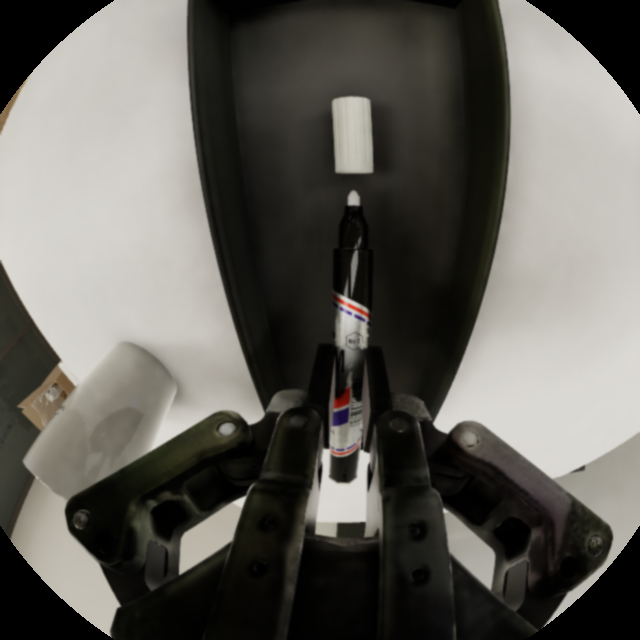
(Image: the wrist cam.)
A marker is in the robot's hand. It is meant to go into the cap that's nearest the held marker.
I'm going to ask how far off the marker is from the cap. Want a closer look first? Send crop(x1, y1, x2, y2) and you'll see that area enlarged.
crop(290, 150, 440, 300)
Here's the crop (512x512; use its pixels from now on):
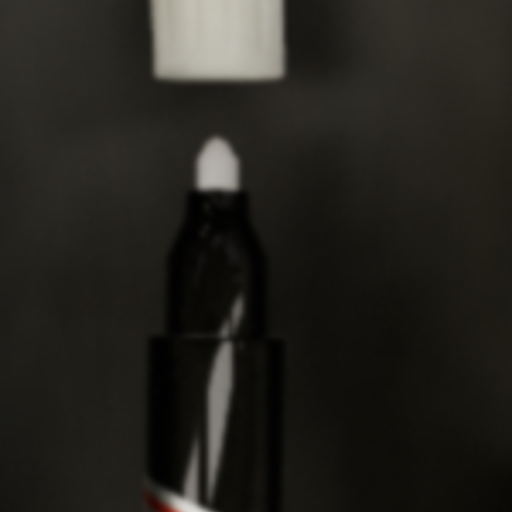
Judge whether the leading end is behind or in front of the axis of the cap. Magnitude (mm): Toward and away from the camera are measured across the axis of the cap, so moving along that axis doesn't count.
Unclear from this view: somewhere between 20 mm in front and 5 mm behind. A closer look or another angle would help.
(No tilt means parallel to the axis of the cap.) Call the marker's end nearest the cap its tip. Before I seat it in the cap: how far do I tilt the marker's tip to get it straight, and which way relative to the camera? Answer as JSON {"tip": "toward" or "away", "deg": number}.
{"tip": "toward", "deg": 18}
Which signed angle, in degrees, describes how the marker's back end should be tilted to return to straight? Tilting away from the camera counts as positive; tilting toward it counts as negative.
+18°
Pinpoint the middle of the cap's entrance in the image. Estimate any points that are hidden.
(219, 76)
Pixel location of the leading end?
(217, 137)
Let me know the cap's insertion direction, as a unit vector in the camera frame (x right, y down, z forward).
[-0.06, -0.81, -0.58]
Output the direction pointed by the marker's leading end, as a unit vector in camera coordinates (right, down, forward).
[-0.01, -0.95, -0.30]
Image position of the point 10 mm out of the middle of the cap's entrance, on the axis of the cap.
(222, 166)
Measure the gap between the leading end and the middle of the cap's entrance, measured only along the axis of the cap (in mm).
6 mm
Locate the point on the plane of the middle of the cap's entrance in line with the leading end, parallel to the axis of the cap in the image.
(215, 79)
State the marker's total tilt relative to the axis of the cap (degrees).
18°
